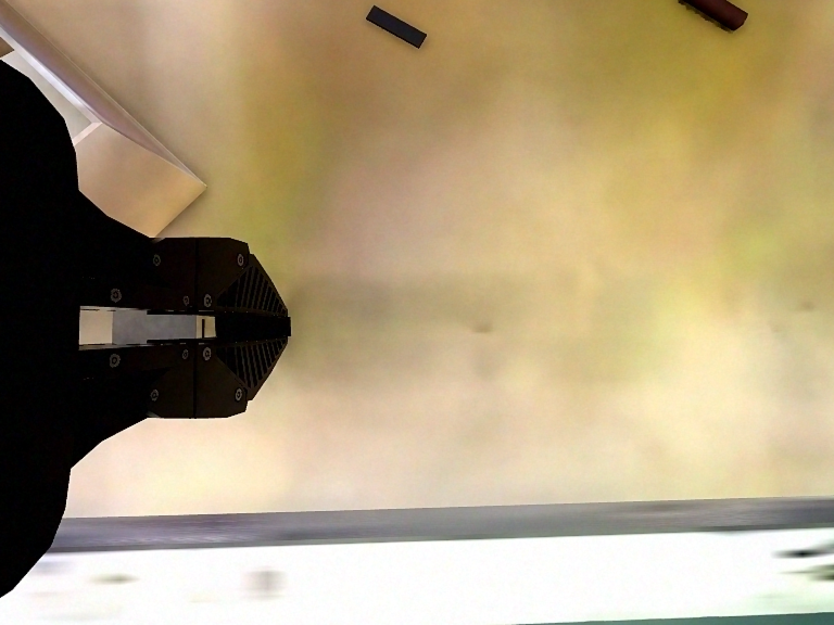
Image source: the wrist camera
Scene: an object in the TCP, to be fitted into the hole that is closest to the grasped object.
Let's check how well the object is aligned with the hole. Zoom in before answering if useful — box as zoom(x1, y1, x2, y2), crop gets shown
zoom(180, 270, 290, 380)
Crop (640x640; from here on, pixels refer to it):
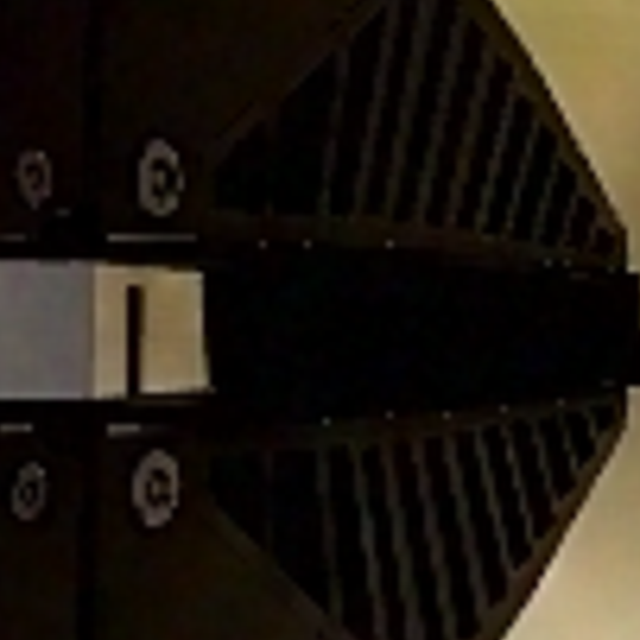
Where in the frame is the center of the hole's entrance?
(133, 360)
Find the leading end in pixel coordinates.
(206, 329)
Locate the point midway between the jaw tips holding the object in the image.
(468, 330)
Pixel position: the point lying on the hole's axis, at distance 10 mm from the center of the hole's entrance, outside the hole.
(251, 357)
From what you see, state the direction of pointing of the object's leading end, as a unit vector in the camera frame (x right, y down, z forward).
[-1.00, 0.00, -0.01]
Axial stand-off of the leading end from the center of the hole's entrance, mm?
5.0 mm
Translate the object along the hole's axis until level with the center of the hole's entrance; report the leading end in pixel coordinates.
(147, 330)
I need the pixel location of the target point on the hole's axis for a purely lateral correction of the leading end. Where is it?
(193, 359)
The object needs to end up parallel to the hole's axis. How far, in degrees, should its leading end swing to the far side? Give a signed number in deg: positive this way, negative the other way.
-1
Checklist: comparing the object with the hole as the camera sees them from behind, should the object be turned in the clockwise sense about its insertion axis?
Yes
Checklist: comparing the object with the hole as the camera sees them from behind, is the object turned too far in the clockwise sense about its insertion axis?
No
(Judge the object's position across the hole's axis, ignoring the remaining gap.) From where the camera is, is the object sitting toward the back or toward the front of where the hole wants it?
back
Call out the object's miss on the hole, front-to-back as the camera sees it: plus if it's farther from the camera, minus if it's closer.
+2.4 mm
